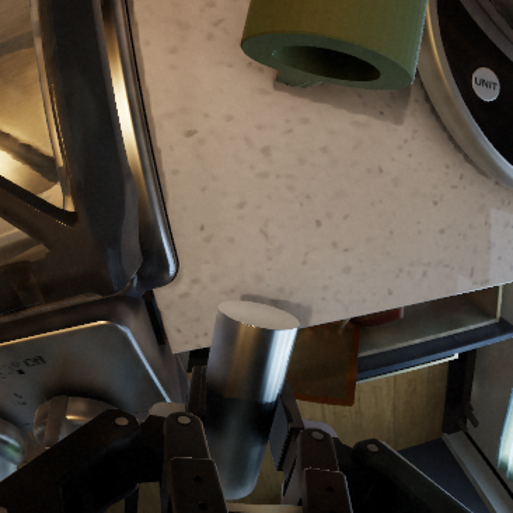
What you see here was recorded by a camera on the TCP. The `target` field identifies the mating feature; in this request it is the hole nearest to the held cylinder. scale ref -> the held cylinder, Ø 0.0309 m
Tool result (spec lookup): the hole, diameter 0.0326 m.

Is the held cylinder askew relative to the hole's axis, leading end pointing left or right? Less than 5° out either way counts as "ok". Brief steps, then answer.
Leading end at (259, 313)
50 mm back along its center line: (234, 425)
If it were straight, that would be at (239, 418)
The difference has a component of 3.3 px left
At about 2.35 px/mm, that's 3.3 / 2.35 = 1.4 mm
Its tail end leans asin(1.4 / 50) = 2° that way, so its leading end points right
Final answer: ok
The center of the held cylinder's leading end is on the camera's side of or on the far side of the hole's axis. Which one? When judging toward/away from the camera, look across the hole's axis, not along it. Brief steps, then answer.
Leading end at (259, 313), hole at (326, 64)
Gap along the axis ≈ 88.3 mm
Pushed straight in, it lands at (308, 72)
Its miss has a component of 11.0 px away from the camera
Scale that way ≈ 0.75 px/mm
Offset = 11.0 / 0.75 = 14.7 mm
Final answer: far side
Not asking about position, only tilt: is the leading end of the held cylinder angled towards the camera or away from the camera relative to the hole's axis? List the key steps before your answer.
Leading end at (259, 313)
50 mm back along its center line: (234, 425)
If it were straight, that would be at (239, 418)
The difference has a component of 8.0 px towards the camera
At about 1.45 px/mm, that's 8.0 / 1.45 = 5.5 mm
Its tail end leans asin(5.5 / 50) = 6° that way, so its leading end points away from the camera
Final answer: away
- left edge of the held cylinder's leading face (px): (218, 304)
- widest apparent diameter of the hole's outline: 110 px
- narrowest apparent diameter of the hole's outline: 28 px
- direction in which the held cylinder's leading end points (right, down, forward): [0.22, -0.94, -0.26]
